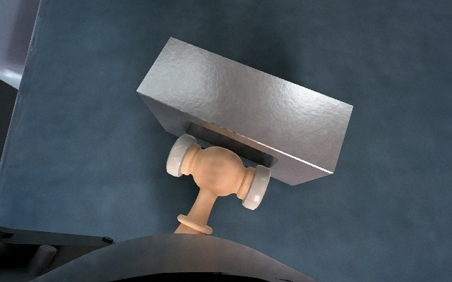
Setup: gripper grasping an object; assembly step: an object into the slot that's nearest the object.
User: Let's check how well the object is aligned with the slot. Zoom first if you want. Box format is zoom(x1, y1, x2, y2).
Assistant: zoom(130, 80, 320, 270)
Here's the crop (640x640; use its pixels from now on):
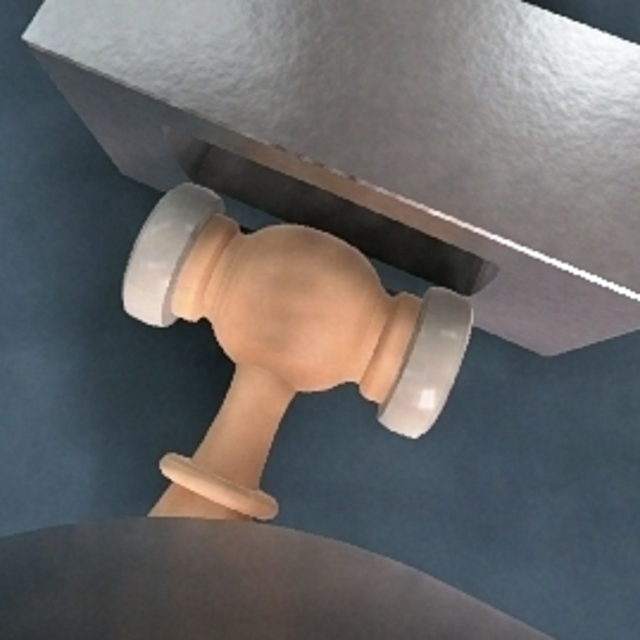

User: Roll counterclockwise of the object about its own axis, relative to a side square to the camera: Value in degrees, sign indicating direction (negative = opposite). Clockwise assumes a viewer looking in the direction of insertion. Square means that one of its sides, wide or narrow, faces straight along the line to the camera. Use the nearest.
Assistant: 4

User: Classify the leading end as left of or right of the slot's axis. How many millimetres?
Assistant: Right, 2 mm

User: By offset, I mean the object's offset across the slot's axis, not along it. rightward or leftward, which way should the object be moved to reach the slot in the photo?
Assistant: leftward

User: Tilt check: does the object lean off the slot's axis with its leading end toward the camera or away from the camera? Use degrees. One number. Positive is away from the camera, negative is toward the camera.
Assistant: 3

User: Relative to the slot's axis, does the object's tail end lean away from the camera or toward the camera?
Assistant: Toward

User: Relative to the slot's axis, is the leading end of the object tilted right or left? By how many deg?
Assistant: Left, 1°

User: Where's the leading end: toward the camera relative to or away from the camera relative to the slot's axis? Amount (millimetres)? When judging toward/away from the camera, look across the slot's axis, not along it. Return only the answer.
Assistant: Away, 13 mm
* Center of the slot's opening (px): [325, 217]
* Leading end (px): [327, 236]
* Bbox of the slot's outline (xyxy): [155, 119, 508, 300]
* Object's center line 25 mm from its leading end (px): [284, 334]
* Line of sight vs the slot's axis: 75°
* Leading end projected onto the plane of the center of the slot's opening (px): [328, 234]
